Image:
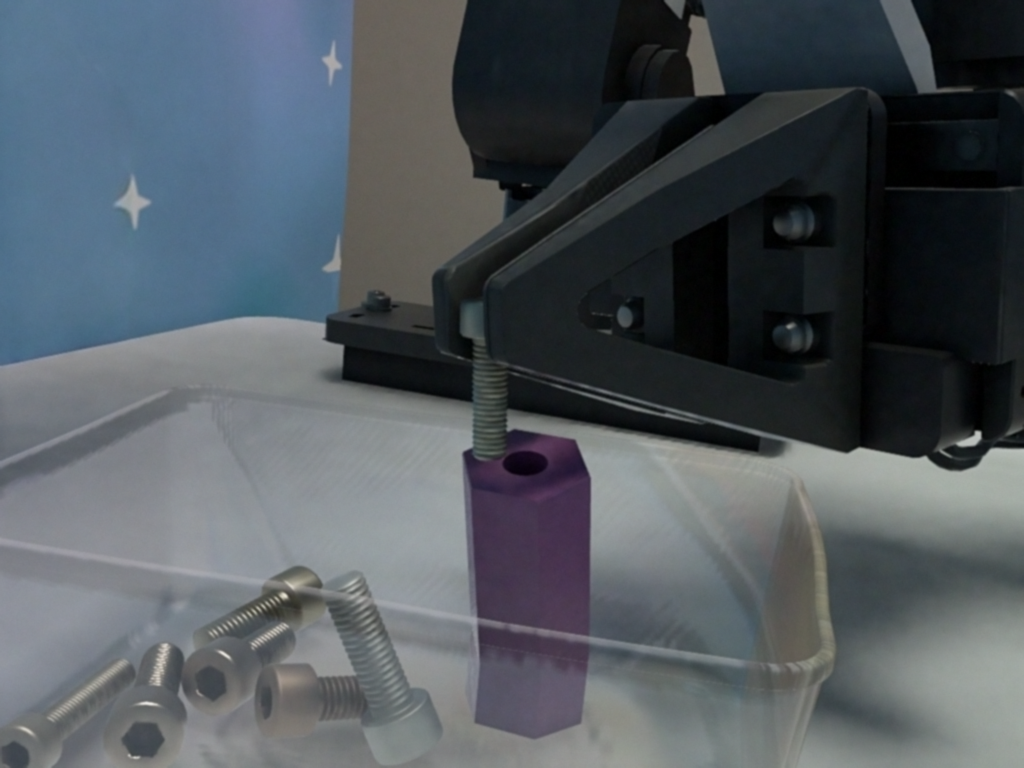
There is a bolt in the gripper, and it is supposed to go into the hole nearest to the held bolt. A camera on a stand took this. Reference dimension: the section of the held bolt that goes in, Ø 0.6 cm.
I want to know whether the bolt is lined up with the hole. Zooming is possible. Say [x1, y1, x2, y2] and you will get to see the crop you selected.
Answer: [360, 340, 600, 580]
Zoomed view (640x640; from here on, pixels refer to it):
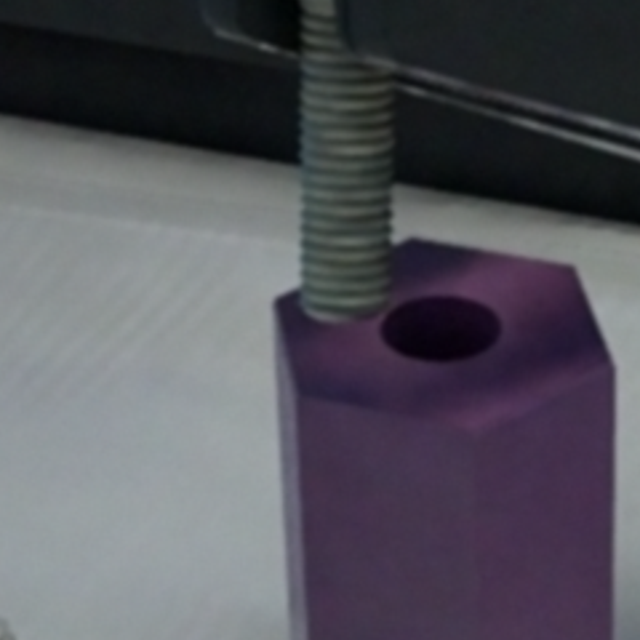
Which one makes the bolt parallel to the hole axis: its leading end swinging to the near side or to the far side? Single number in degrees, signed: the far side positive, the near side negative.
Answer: 19
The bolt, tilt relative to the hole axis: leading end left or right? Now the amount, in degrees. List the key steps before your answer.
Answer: Leading end at [345, 313]
10 mm back along its center line: [347, 160]
If it were straight, that would be at [340, 178]
The difference has a component of 6.7 px right
At about 15.91 px/mm, that's 6.7 / 15.91 = 0.4 mm
Its back end leans asin(0.4 / 10) = 2° that way, so its leading end points left
So: Left, 2°
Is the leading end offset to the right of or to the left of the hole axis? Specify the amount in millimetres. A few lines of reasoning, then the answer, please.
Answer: Leading end at [345, 313], hole at [440, 328]
Gap along the axis ≈ 5.4 mm
Pushed straight in, it lands at [348, 384]
Its miss has a component of 93.8 px left
Scale that way ≈ 15.22 px/mm
Offset = 93.8 / 15.22 = 6.2 mm
So: Left, 6.2 mm
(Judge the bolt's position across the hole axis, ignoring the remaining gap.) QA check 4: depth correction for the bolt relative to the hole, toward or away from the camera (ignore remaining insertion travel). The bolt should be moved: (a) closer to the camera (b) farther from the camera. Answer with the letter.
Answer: b
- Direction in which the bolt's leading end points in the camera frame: [-0.01, 0.99, 0.17]
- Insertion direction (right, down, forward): [0.02, 0.88, 0.48]
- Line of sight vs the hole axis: 57°
